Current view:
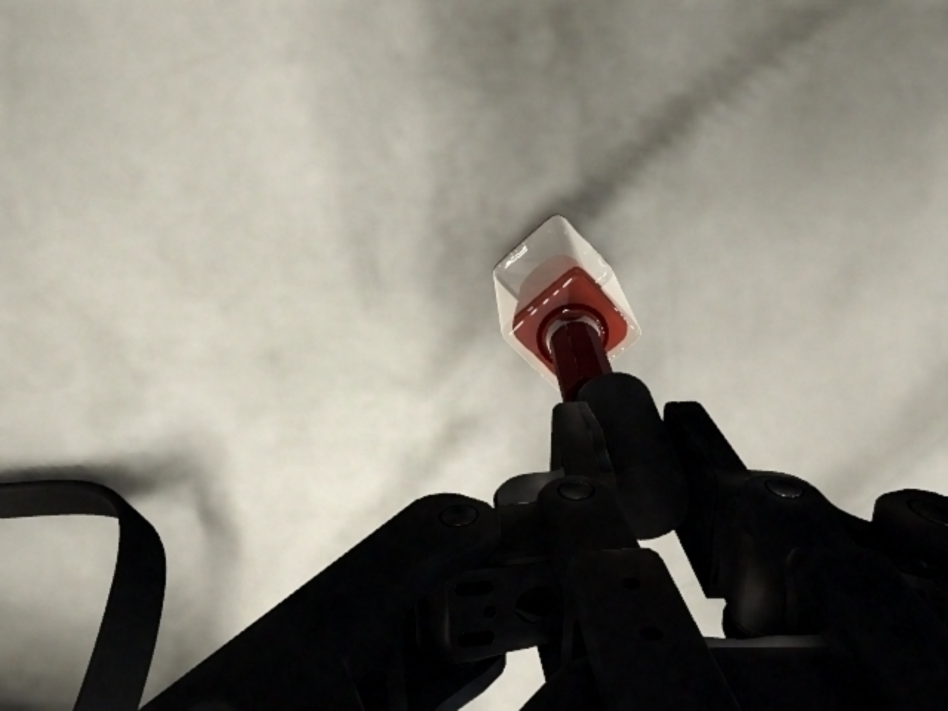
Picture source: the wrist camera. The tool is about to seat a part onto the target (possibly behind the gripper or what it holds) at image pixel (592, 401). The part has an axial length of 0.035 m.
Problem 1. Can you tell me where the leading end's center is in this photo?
[612, 406]
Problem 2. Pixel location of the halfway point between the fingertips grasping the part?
[622, 446]
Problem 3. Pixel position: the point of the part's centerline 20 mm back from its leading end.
[630, 458]
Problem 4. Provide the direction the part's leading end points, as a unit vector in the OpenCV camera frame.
[-0.02, -0.45, 0.89]
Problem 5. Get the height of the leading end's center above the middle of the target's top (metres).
0.0043
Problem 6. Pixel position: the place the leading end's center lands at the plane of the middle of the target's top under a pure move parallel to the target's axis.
[609, 396]
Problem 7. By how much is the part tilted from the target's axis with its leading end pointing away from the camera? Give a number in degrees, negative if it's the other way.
1.0
